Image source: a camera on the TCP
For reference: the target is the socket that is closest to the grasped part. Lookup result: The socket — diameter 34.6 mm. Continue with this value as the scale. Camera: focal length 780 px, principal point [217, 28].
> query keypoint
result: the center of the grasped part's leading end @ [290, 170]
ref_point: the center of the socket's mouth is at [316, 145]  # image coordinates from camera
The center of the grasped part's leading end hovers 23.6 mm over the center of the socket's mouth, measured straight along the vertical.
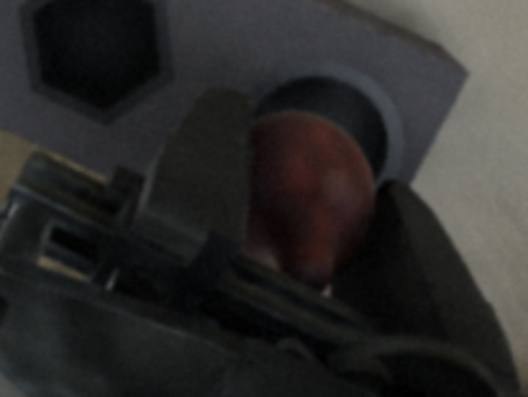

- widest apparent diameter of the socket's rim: 143 px
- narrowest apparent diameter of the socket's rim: 135 px
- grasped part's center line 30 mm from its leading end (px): [302, 250]
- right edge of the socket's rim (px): [388, 140]
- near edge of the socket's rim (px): [311, 76]
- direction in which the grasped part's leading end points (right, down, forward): [0.02, -0.30, 0.95]
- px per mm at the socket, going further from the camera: 3.9
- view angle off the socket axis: 18°
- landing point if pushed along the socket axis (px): [289, 137]
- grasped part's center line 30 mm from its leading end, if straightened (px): [291, 228]
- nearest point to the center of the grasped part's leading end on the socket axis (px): [320, 179]
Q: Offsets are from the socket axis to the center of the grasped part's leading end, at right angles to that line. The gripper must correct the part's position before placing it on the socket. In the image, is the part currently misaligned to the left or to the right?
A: To the left
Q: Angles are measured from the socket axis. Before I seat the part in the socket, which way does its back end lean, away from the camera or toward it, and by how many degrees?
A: Away from the camera, by 8 degrees.
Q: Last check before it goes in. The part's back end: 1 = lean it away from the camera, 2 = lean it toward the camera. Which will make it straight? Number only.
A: 2
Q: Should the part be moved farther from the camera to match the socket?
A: Yes
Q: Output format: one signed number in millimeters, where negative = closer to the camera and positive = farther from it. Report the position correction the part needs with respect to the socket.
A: 2
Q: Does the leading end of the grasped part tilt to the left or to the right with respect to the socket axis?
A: left
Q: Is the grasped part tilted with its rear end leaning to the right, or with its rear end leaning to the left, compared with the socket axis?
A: right
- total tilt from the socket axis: 9°
